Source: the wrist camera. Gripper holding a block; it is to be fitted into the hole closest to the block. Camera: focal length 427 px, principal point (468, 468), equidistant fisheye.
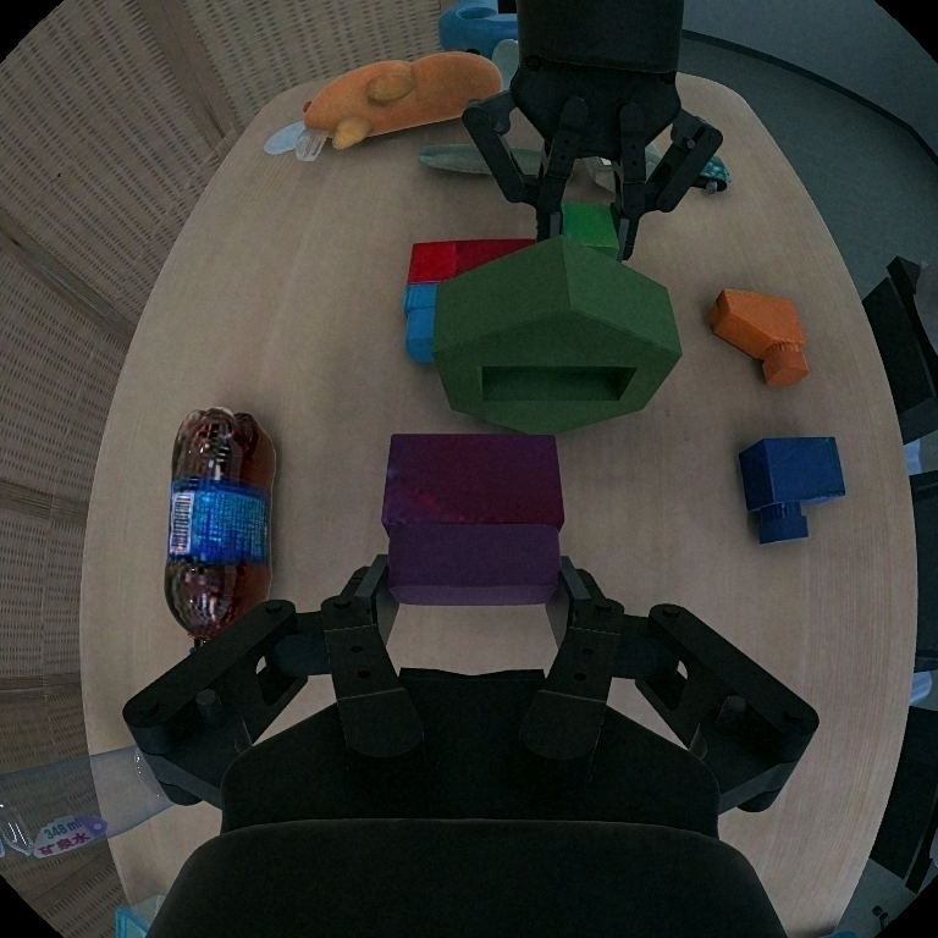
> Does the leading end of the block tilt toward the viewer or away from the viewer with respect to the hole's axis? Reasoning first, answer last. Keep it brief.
If it were straight, the block would be seen about 74° from end-on
It's seen about 57° from end-on
Its rear end leans 74 - 57 = 17° toward the viewer, so its leading end points away from the viewer
Answer: Away
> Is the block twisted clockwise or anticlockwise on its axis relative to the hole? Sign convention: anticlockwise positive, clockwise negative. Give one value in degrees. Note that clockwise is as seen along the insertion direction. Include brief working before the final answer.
Across its leading end, its midline runs from (397, 455) to (549, 455)
Matched to the hole, that would run from (398, 458) to (549, 451)
So it's rolled about 5° clockwise
Answer: -5
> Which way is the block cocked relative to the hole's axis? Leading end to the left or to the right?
Left
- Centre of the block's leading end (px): (473, 455)
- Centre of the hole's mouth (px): (555, 384)
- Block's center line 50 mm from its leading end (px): (473, 575)
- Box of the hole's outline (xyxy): [476, 366, 638, 401]
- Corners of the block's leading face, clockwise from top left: (391, 432), (555, 432), (543, 474), (402, 474)
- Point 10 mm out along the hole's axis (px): (556, 406)
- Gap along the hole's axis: 31.6 mm
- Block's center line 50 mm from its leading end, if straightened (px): (471, 581)
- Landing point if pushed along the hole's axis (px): (474, 384)
